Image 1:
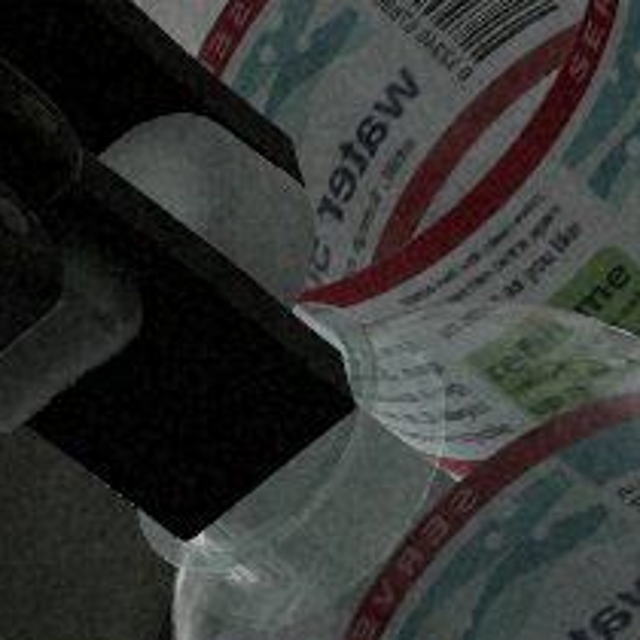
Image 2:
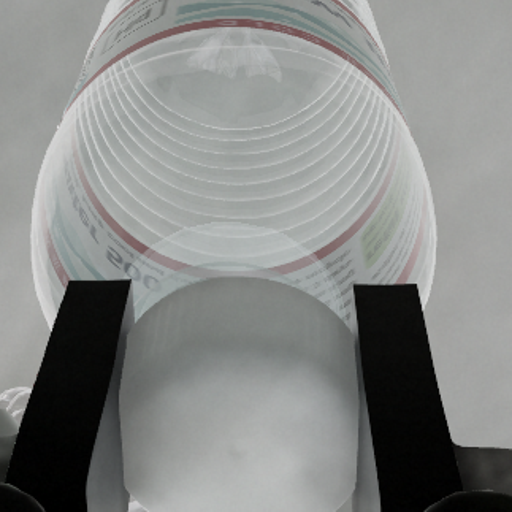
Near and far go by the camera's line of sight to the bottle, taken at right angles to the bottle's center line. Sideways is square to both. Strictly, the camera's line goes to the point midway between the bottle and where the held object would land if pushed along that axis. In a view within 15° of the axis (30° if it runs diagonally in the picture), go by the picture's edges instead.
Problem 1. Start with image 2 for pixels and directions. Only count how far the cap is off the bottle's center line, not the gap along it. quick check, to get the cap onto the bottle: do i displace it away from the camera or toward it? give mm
away from the camera, 8.2 mm

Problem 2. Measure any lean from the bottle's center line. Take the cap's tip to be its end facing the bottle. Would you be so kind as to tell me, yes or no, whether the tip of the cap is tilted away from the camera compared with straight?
No

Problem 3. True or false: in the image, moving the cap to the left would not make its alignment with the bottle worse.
True

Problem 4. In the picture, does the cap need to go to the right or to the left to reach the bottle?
It needs to go to the left.

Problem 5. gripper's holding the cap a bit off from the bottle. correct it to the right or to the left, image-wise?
to the left
